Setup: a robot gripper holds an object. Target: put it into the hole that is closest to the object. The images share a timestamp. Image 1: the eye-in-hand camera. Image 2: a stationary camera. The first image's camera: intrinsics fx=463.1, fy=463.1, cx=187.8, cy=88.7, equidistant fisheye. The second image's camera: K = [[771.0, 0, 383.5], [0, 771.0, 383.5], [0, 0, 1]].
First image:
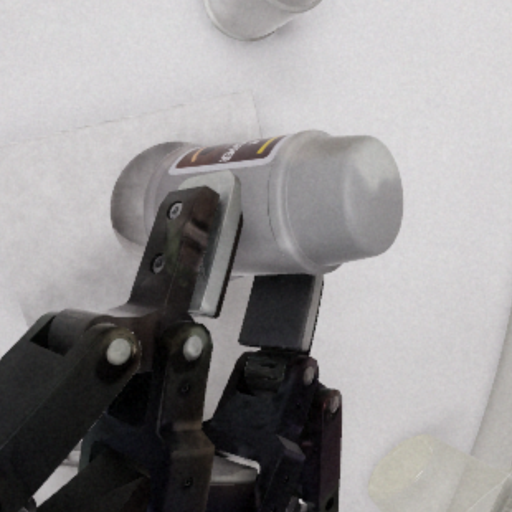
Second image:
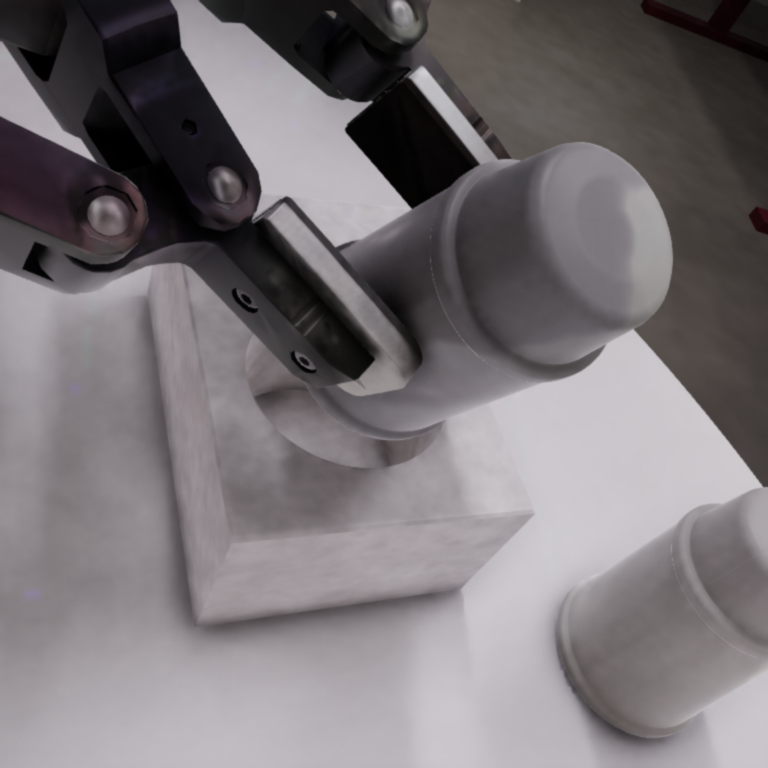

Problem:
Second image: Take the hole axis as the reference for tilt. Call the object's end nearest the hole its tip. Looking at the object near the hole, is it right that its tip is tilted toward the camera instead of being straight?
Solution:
No
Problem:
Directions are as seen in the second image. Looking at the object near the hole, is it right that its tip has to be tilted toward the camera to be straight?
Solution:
Yes
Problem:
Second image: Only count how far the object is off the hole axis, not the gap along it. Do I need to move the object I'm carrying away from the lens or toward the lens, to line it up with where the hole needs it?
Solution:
I need to move it away from the lens.
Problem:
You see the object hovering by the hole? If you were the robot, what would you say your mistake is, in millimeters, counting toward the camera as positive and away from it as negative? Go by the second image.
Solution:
+1.6 mm
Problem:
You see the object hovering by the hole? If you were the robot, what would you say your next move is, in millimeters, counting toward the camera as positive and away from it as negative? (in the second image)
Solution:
-1.6 mm
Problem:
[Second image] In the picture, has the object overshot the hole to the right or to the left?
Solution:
It has overshot to the right.
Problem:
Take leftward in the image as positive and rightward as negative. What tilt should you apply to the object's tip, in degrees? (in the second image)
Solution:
-18°
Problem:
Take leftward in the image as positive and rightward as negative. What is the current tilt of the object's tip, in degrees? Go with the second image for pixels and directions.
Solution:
18°
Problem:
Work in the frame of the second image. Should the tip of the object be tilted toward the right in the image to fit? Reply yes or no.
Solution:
yes
